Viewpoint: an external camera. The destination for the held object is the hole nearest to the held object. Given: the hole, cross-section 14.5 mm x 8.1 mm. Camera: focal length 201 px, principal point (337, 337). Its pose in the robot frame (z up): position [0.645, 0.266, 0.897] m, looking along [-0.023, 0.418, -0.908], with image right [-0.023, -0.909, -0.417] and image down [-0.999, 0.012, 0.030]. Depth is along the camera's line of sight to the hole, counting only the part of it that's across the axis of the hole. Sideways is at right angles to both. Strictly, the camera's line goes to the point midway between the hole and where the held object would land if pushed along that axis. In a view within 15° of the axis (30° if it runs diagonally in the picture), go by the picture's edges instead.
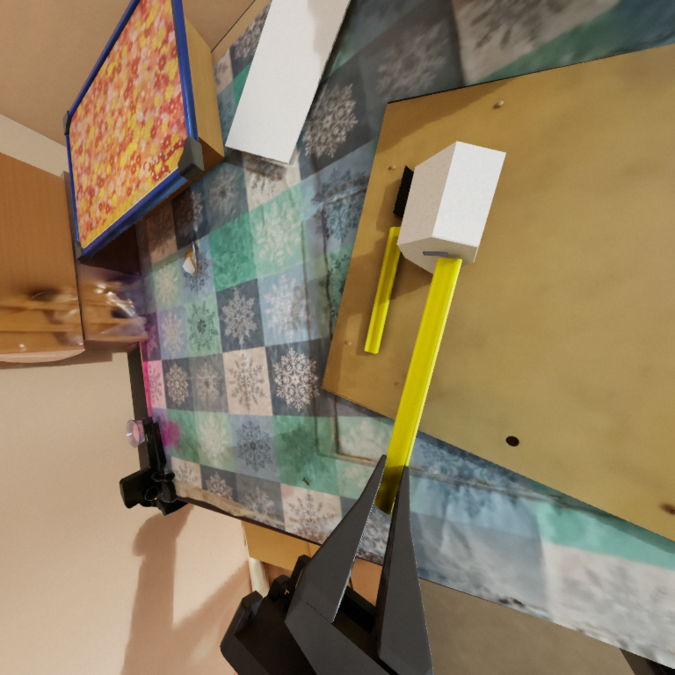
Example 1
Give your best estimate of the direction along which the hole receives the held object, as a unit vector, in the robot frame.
[0.97, -0.26, 0.00]
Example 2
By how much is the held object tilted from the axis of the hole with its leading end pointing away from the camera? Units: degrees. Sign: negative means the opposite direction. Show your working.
If it were straight, the held object would be seen about 72° from end-on
It's seen about 75° from end-on
Its tail end leans 75 - 72 = 3° further from the camera, so its leading end points nearer to the camera
Final answer: -3
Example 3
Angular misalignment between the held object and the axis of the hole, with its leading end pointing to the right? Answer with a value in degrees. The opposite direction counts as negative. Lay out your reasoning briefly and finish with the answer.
Leading end at (449, 259)
50 mm back along its center line: (427, 340)
If it were straight, that would be at (427, 340)
The difference has a component of 0.8 px to the right
At about 1.72 px/mm, that's 0.8 / 1.72 = 0.5 mm
Its tail end leans asin(0.5 / 50) = 1° that way, so its leading end points to the left
Final answer: -1
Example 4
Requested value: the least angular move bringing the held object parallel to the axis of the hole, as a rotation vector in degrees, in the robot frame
[1, 3, 0]
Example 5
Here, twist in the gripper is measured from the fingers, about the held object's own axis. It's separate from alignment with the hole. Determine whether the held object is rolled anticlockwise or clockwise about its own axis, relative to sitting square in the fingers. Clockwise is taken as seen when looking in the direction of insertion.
anticlockwise
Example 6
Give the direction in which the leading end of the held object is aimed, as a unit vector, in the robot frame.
[0.97, -0.25, 0.05]
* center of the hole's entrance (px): (435, 253)
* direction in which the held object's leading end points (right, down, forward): [0.18, -0.97, -0.17]
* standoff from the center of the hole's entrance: 2.6 mm
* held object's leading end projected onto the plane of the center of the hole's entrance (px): (450, 255)
